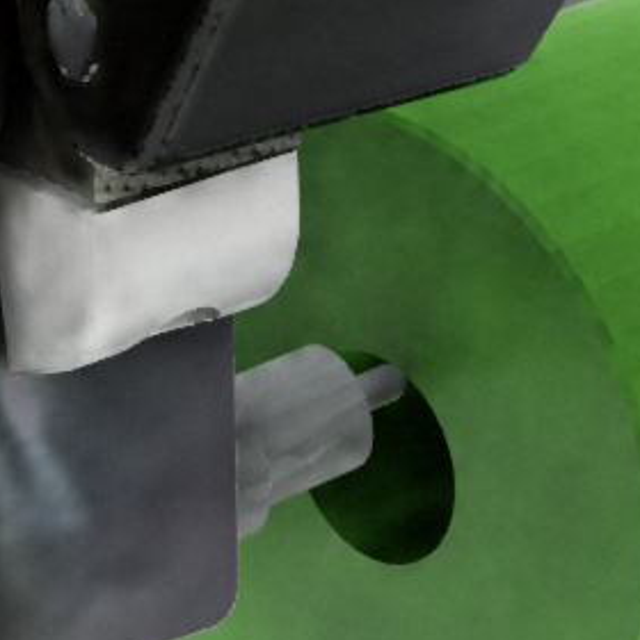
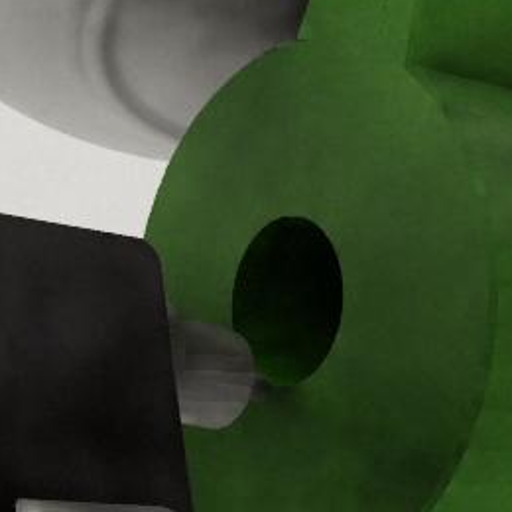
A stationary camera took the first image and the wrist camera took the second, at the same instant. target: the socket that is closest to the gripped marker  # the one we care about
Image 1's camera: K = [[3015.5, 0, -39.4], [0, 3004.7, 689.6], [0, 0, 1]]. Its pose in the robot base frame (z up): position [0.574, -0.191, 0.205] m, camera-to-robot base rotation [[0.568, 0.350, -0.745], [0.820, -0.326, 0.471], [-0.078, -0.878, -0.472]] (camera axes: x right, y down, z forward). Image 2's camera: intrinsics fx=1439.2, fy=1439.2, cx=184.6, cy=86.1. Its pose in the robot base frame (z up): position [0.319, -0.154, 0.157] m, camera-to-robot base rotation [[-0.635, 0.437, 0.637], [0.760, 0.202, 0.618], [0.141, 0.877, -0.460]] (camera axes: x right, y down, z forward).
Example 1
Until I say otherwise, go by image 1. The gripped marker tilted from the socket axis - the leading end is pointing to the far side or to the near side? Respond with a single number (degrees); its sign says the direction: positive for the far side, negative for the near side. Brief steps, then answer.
Leading end at (402, 376)
10 mm back along its center line: (294, 423)
If it were straight, that would be at (304, 417)
The difference has a component of 12.6 px to the far side
At about 8.83 px/mm, that's 12.6 / 8.83 = 1.4 mm
Its tail end leans asin(1.4 / 10) = 8° that way, so its leading end points to the near side
Answer: -8
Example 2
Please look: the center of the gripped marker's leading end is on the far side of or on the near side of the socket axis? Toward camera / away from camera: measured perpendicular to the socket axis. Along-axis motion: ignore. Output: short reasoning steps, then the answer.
Image 1: leading end at (402, 376), socket at (372, 458)
Image 2: leading end at (266, 390), socket at (284, 300)
Let g be the gap along the axis, d the offset away from image 1's camera, and s the offset downward in image 1
s ≈ -4.7 mm
In image 1 it looks -4.4 mm out along the axis: 0.77 g + 0.64 d + 0.01 s = -4.4
In image 2 it looks 0.9 mm out along the axis: 0.76 g - 0.36 d + 0.54 s = 0.9
Solving: g = 0.8 mm, d = -7.8 mm
Answer: Near side
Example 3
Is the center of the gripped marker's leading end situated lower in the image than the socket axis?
No
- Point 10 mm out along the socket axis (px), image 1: (276, 499)
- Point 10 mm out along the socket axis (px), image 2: (206, 291)
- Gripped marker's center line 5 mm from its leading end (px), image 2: (231, 381)
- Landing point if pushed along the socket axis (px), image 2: (273, 390)
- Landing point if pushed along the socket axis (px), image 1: (410, 373)
